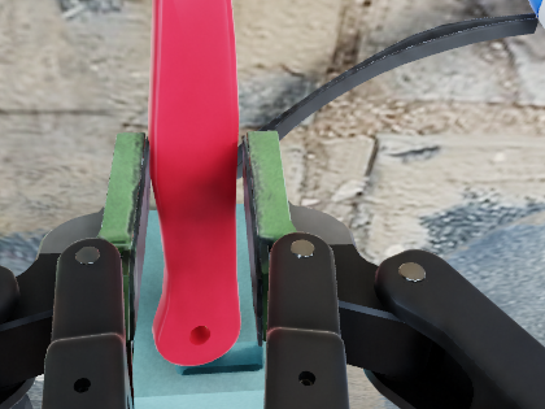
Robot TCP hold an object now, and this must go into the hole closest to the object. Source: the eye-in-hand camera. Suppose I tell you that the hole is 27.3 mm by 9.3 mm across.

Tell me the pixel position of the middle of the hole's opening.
[219, 358]
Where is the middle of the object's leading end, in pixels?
[197, 357]
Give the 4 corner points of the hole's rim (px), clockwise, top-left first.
[175, 346], [262, 340], [265, 370], [175, 375]
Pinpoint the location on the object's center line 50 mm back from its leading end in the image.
[193, 230]
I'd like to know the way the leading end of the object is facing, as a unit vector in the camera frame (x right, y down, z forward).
[0.02, 0.87, 0.49]
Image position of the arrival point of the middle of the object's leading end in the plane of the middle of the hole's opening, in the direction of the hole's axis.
[198, 361]
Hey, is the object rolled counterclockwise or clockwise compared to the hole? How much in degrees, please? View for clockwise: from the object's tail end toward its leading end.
counterclockwise, 13 degrees
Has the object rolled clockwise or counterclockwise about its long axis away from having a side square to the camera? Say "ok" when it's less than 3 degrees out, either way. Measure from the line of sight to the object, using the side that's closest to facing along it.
counterclockwise
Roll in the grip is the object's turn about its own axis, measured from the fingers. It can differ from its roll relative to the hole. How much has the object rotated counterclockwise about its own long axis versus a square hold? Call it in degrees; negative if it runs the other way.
13
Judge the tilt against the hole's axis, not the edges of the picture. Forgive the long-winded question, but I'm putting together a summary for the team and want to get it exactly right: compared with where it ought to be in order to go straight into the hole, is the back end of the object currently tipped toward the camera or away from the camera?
Away
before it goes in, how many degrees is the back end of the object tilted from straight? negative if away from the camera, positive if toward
-13°
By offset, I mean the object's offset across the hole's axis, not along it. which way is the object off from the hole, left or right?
left
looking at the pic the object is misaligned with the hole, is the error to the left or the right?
to the left
